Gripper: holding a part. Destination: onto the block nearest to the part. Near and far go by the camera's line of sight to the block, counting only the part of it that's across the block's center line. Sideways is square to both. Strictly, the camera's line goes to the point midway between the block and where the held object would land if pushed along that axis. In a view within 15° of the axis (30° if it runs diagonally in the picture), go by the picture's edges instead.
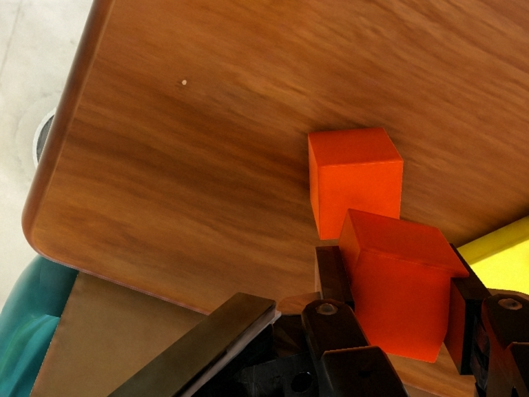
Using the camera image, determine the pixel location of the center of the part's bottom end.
(380, 258)
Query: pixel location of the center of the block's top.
(360, 201)
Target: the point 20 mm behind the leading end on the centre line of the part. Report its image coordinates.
(392, 289)
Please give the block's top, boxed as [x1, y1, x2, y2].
[317, 159, 404, 241]
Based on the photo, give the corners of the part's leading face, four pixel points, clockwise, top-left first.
(347, 207), (439, 227), (410, 306), (323, 287)
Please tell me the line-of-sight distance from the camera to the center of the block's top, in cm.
19.4 cm
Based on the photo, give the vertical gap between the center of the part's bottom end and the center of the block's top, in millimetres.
23
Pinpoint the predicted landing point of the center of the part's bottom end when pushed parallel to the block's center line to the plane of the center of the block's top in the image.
(365, 220)
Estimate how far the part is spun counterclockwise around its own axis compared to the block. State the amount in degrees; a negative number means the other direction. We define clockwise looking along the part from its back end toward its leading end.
-17
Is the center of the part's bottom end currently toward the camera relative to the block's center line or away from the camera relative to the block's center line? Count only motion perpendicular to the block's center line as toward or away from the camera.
Away
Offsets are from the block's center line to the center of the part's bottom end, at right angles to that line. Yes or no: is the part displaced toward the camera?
No
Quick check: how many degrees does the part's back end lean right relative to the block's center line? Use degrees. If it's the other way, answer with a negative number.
0
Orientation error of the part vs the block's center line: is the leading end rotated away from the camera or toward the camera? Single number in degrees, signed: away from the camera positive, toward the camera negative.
10
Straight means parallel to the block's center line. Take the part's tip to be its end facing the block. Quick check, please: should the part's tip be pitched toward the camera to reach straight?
Yes
